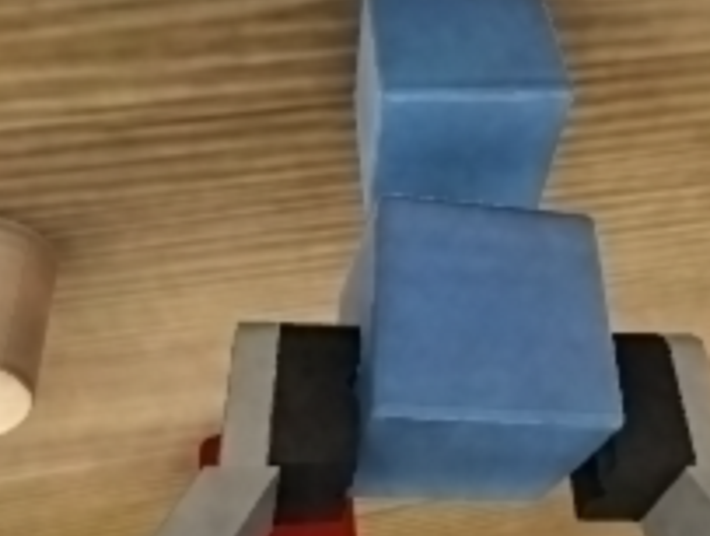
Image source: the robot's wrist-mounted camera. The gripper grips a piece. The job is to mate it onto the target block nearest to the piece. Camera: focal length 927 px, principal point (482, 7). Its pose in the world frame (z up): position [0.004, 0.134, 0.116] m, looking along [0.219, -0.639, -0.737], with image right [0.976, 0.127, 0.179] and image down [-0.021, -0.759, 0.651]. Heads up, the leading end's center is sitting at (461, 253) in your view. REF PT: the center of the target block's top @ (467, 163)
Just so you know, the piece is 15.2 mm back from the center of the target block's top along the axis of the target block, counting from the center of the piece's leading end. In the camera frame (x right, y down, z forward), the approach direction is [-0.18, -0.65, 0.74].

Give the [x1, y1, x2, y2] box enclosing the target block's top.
[365, 92, 578, 228]
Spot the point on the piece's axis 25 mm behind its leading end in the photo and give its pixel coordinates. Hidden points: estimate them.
(471, 440)
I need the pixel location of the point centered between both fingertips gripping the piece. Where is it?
(465, 339)
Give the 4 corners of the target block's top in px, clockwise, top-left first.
(382, 97), (578, 92), (538, 218), (365, 228)
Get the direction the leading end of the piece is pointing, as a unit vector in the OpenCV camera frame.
[-0.06, -0.72, 0.69]
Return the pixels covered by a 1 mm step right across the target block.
6.6
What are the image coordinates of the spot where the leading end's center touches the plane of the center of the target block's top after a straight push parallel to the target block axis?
(445, 167)
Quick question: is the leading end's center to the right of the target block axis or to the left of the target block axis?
left
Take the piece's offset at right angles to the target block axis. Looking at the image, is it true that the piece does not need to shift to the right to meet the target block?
No
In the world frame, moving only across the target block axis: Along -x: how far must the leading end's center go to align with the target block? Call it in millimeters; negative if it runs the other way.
-3
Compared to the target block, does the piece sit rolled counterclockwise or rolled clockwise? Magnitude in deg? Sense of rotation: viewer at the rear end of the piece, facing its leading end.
clockwise, 8 degrees
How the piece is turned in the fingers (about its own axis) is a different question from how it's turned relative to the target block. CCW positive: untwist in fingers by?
+5°
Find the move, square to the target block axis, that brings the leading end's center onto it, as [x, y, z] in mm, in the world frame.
[3.4, 0.7, 0.0]
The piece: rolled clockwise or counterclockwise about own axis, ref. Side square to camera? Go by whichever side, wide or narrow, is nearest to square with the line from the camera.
clockwise
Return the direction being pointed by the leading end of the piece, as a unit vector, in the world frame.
[0.11, 0.10, -0.99]
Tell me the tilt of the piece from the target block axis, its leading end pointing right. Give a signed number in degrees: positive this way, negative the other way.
7
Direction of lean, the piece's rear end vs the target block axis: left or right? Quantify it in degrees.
left, 7 degrees
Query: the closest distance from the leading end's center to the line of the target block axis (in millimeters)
3 mm
